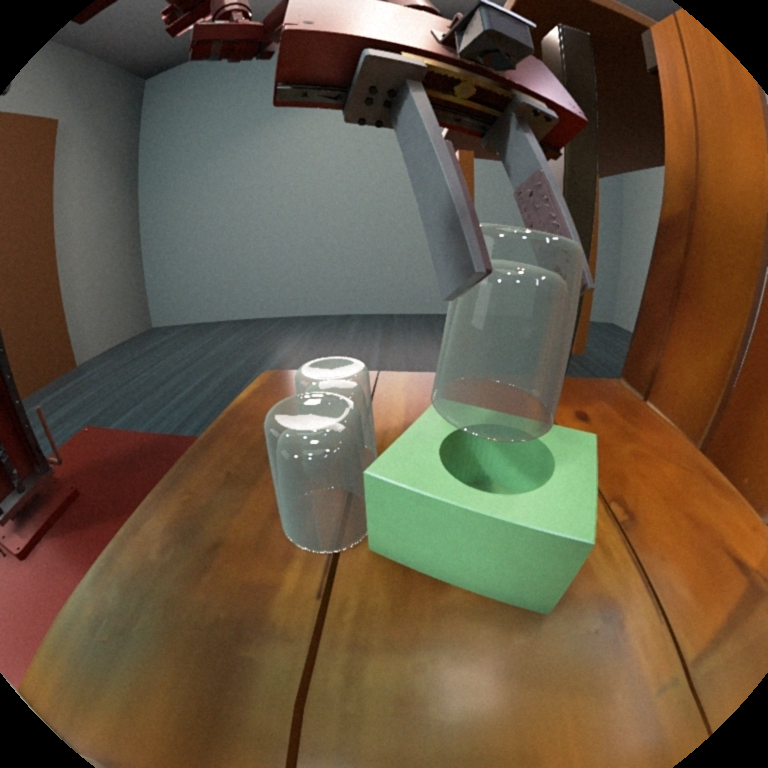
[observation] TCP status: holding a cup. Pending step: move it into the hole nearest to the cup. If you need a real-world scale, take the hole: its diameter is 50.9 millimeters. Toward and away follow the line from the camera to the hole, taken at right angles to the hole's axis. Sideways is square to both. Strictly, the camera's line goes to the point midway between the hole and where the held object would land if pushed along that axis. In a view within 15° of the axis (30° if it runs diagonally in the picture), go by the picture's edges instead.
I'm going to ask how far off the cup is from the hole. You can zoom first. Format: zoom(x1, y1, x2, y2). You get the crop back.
zoom(350, 220, 730, 600)
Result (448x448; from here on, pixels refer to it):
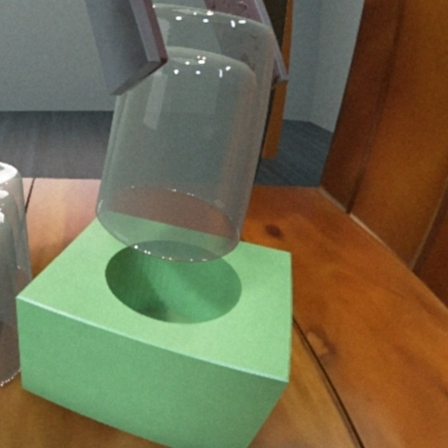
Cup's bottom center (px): (168, 219)
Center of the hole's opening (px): (174, 276)
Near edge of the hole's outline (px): (166, 322)
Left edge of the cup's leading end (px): (97, 202)
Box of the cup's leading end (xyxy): [95, 186, 238, 264]
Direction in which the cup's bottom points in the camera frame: [-0.06, 0.89, 0.45]
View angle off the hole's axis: 55°
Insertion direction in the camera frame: [0.02, 0.91, 0.41]
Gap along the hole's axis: 2.3 cm
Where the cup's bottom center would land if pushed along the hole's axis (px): (159, 276)
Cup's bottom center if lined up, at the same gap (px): (184, 219)
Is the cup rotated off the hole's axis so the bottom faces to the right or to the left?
Left
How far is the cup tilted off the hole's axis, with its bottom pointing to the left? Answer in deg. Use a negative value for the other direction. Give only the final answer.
5
